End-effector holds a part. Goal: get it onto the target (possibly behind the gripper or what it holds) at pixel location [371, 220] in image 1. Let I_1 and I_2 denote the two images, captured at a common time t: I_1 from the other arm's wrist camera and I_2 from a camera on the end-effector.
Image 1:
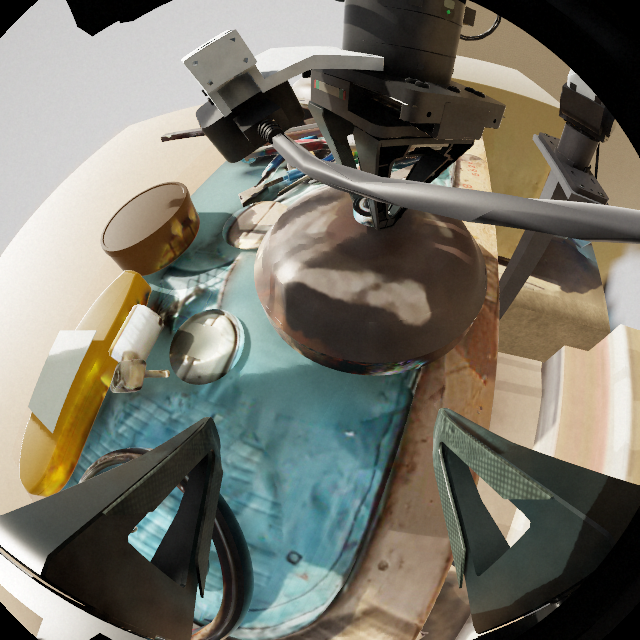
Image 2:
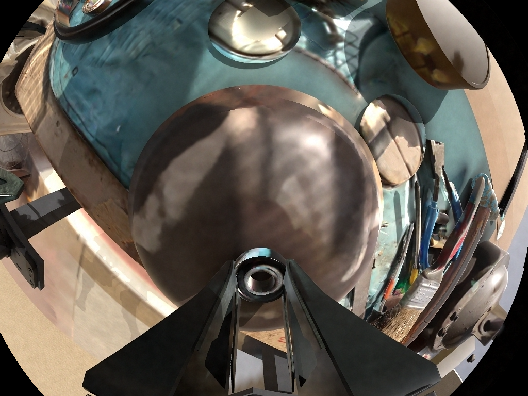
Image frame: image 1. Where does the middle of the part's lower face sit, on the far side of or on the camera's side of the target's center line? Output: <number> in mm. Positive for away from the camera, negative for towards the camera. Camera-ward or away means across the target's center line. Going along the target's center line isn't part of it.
0.2
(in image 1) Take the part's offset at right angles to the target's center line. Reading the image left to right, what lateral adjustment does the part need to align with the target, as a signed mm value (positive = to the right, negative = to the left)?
-1.3 mm
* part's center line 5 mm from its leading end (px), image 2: (261, 277)
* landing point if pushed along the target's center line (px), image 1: (373, 220)
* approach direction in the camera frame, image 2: [-0.06, -0.29, 0.95]
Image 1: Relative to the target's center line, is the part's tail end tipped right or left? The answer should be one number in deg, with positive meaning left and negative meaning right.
2
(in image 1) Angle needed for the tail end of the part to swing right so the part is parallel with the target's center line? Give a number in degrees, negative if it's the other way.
2
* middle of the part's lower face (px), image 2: (260, 271)
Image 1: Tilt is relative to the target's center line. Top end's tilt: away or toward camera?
toward
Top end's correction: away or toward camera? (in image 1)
away
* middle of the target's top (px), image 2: (261, 262)
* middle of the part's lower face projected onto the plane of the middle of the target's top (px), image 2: (260, 264)
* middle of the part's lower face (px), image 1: (373, 213)
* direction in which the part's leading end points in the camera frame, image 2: [-0.03, -0.23, 0.97]
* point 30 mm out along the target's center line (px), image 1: (371, 185)
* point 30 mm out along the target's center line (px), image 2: (264, 303)
